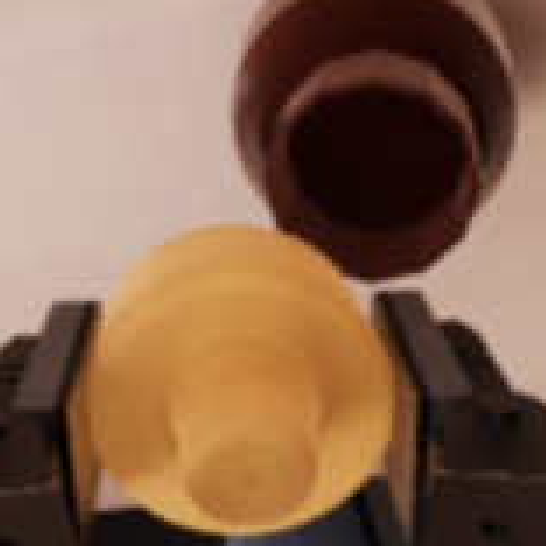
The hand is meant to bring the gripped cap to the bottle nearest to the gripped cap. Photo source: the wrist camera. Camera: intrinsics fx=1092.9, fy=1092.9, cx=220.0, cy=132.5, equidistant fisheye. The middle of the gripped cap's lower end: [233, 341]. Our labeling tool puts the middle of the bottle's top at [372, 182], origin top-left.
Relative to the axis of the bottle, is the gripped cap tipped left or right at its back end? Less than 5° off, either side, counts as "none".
right
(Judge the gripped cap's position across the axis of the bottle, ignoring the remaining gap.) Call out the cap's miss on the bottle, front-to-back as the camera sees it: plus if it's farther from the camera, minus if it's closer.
+20.5 mm
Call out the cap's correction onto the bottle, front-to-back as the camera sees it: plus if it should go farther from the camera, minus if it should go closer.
-20.5 mm
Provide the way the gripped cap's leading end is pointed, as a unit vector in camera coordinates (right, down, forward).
[-0.01, -0.30, 0.95]
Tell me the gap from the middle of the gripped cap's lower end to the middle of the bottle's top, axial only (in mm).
25.2 mm
